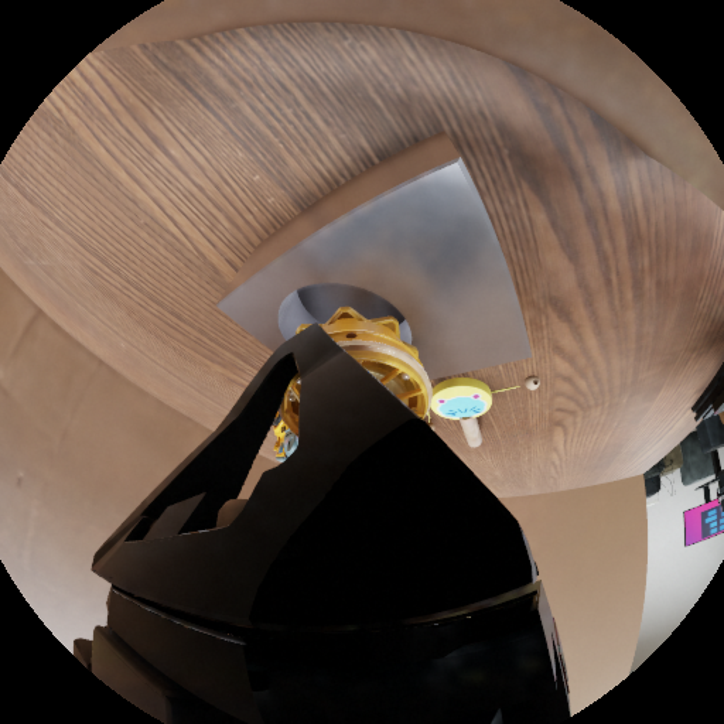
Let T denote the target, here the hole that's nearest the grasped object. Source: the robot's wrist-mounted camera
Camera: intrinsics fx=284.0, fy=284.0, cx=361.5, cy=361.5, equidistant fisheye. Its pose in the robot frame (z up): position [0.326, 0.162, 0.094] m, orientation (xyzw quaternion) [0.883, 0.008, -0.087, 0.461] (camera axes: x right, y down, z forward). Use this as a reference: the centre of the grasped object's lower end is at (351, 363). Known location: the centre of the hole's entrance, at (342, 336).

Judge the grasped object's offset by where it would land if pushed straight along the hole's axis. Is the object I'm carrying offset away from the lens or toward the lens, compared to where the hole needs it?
It's offset away from the lens.

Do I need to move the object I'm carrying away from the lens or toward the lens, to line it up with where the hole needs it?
I need to move it toward the lens.

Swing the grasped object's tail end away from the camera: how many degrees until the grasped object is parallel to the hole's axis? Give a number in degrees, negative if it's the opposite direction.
+17

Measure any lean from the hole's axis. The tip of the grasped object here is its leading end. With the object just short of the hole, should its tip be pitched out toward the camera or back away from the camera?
Out toward the camera

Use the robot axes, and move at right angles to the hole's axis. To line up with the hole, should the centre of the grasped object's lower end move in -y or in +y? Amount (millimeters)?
5.7 mm +y

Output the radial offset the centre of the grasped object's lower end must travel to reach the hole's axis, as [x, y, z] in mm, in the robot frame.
[-4.6, 5.7, 0.0]

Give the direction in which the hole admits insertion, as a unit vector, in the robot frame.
[0.00, 0.00, -1.00]

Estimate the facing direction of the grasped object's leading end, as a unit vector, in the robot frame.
[-0.23, -0.24, -0.94]

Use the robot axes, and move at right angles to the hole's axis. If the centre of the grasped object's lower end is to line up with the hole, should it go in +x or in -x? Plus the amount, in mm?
4.6 mm -x

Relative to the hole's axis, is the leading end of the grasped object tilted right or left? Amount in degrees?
9 degrees left

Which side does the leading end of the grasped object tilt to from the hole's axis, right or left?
Left

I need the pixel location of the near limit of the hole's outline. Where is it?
(353, 285)

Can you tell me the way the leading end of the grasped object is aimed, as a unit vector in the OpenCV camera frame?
[-0.06, -0.65, 0.75]

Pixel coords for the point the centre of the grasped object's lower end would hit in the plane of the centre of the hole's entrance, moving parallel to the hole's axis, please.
(355, 346)
